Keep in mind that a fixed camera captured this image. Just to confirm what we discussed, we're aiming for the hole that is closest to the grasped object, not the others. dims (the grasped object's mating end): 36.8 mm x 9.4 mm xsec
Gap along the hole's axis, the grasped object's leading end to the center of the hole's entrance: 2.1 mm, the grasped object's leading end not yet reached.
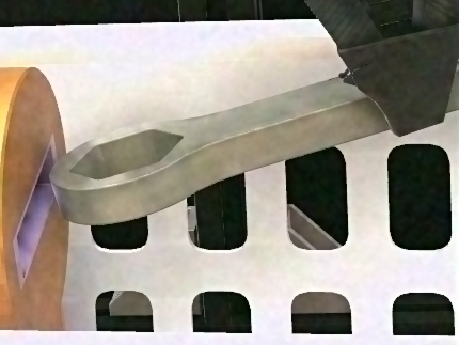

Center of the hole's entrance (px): (37, 210)
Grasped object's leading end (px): (54, 193)
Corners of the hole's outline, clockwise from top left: (50, 144), (56, 184), (23, 278), (16, 236)
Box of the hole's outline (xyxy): [16, 144, 56, 278]
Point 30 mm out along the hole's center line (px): (166, 209)
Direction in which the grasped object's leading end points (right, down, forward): [-0.95, 0.28, 0.13]
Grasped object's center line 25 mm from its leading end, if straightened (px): (161, 193)
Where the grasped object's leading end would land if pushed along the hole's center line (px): (46, 194)

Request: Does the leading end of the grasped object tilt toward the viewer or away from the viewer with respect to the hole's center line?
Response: Toward

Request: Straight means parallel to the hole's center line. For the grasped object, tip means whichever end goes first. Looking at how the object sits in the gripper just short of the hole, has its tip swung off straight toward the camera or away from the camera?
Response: Its tip has swung 8° toward the camera.

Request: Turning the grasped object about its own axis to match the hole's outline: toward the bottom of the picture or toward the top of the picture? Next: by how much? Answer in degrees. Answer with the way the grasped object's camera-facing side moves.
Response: Down, 11°

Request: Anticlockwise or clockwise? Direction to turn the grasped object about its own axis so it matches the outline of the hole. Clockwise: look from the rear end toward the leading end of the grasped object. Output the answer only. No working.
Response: Anticlockwise

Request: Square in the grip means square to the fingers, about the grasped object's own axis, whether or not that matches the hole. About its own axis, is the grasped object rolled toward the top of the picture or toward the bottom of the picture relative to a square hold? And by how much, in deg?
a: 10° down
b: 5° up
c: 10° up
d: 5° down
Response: c

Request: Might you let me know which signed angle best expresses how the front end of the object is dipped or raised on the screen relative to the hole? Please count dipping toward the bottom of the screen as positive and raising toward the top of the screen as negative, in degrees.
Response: +16°

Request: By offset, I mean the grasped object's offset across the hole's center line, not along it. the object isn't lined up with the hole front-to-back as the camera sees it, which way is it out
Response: back, away from the camera
